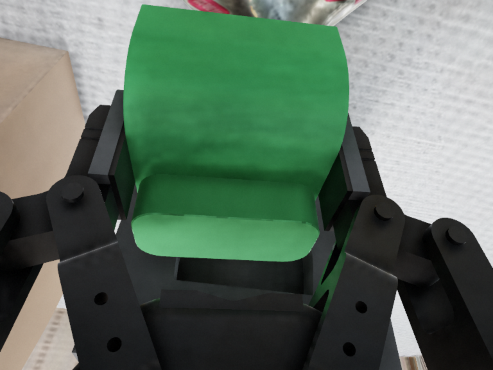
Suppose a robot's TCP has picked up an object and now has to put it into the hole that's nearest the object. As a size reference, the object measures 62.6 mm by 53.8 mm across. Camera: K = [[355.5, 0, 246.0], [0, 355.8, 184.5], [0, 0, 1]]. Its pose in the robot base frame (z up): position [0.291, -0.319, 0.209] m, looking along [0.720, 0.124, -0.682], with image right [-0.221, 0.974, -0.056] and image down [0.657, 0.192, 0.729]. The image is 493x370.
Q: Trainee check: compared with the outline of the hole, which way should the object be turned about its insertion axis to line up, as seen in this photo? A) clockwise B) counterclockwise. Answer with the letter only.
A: A

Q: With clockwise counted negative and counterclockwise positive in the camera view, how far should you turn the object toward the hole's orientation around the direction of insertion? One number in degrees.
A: -4.4°

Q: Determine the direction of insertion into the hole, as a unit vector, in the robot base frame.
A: [1.00, 0.10, 0.00]

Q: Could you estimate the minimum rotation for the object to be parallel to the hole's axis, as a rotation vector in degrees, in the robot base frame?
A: [1, -5, 0]

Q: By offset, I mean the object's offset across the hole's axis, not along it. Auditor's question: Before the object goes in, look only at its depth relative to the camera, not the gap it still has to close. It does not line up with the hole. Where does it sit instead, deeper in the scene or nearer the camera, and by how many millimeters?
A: Nearer the camera, 5.7 mm

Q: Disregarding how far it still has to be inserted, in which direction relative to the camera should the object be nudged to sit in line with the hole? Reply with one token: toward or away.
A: away

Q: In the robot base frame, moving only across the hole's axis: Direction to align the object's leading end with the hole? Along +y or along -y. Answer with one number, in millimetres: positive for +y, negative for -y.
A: 12.8

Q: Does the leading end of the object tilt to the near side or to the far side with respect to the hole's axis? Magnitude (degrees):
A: 5.4° to the far side

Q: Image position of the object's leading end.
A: (225, 199)

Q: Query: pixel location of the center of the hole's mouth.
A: (247, 235)

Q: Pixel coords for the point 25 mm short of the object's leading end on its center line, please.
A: (230, 158)

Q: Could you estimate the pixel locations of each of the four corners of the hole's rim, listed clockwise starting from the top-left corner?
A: (191, 186), (307, 200), (315, 295), (170, 279)

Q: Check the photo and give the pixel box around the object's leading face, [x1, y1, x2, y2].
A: [143, 145, 300, 262]

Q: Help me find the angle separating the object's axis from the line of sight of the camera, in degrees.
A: 35.0

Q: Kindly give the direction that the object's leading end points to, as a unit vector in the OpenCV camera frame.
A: [-0.12, 0.60, 0.79]

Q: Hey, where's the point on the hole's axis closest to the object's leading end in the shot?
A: (256, 194)

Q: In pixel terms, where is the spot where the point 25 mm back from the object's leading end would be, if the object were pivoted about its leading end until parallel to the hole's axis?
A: (230, 154)

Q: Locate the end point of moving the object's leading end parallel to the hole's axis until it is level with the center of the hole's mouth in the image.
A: (219, 240)
